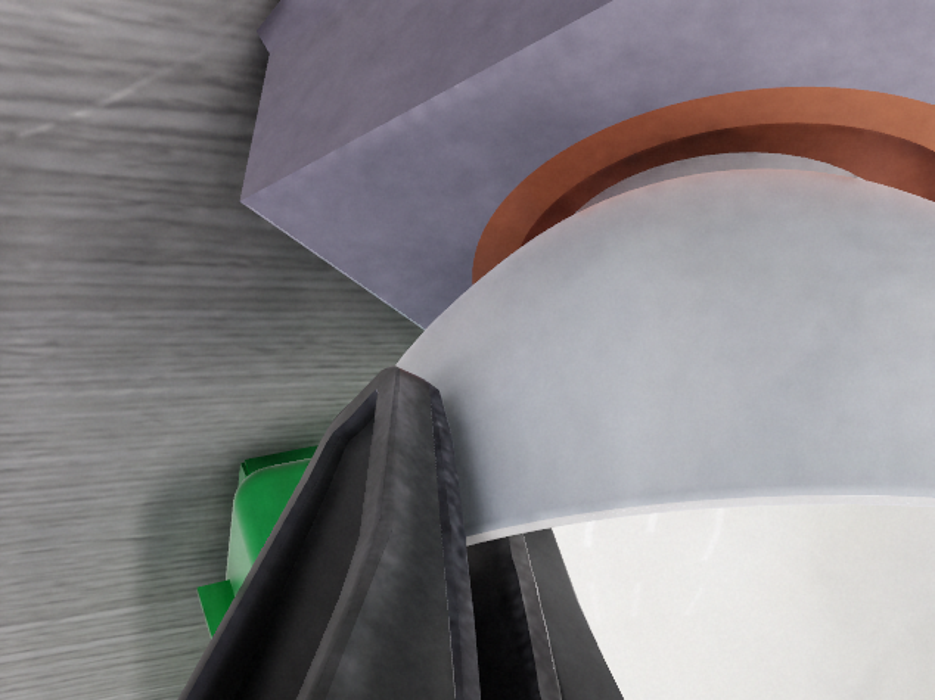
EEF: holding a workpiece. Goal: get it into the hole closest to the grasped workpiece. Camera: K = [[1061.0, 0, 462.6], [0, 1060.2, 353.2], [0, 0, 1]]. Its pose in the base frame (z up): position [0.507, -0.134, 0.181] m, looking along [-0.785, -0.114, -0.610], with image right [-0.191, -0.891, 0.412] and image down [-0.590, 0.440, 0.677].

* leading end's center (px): (720, 263)
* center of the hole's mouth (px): (744, 286)
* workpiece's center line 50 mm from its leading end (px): (743, 556)
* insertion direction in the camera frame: [0.05, -0.86, 0.51]
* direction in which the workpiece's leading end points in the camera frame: [0.06, -0.86, 0.51]
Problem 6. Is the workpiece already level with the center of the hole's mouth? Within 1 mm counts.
yes
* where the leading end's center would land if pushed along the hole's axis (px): (720, 262)
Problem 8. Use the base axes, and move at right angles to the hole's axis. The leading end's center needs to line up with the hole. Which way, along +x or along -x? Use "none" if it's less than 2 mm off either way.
-x
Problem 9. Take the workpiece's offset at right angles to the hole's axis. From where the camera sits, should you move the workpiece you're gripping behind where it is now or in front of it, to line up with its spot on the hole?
Behind
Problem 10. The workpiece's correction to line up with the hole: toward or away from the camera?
Away
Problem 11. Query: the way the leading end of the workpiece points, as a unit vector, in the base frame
[0.10, -0.49, -0.87]
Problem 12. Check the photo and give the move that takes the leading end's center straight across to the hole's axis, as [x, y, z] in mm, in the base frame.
[-7.4, -3.9, 1.4]
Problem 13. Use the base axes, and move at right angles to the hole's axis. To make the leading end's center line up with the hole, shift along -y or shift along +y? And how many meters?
-y, 0.0039 m
